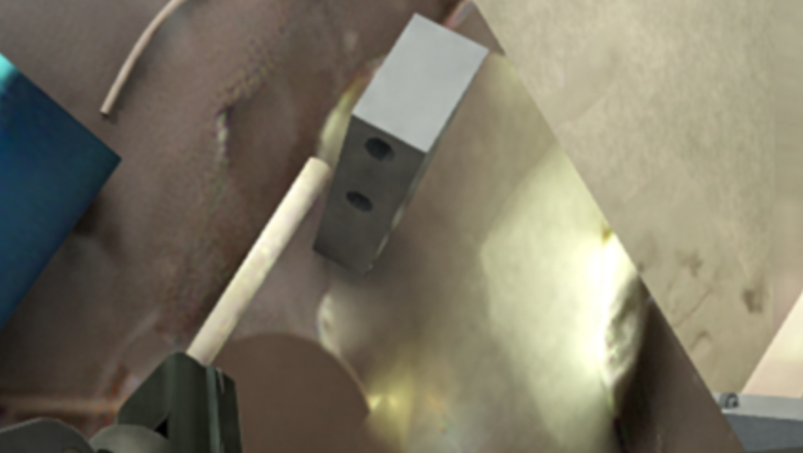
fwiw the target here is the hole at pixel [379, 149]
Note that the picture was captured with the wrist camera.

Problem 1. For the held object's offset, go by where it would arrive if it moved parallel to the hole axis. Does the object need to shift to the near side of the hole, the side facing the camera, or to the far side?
far
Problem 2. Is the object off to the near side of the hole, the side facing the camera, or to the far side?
near
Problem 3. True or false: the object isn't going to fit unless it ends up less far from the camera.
False
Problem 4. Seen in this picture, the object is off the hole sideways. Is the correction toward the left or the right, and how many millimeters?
Toward the right, 8.9 mm
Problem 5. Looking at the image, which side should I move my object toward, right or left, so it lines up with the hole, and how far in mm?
Right, 8.9 mm
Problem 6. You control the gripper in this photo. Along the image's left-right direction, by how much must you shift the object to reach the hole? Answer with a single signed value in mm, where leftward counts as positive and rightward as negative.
-8.9 mm
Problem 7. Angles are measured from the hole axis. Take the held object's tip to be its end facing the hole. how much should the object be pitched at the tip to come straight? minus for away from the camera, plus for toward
-10°
